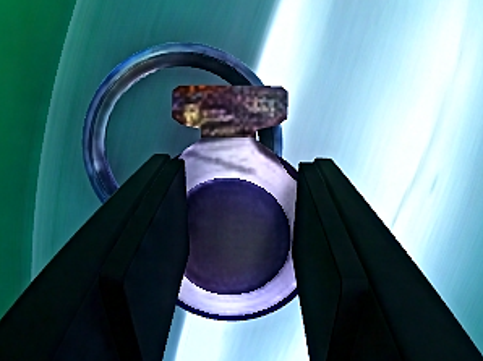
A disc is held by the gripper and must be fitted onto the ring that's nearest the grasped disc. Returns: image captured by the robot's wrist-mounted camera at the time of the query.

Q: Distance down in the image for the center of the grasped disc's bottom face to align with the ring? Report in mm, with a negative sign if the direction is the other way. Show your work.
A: Leading end at [228, 207], ring at [178, 147]
Gap along the axis ≈ 5.2 mm
Pushed straight on, it lands at [228, 200]
Its miss has a component of 55.4 px down in the image
Scale that way ≈ 4.15 px/mm
Offset = 55.4 / 4.15 = 13.3 mm
Final answer: -13.3
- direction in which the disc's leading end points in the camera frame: [-0.05, -0.24, 0.97]
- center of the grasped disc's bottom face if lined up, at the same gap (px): [175, 150]
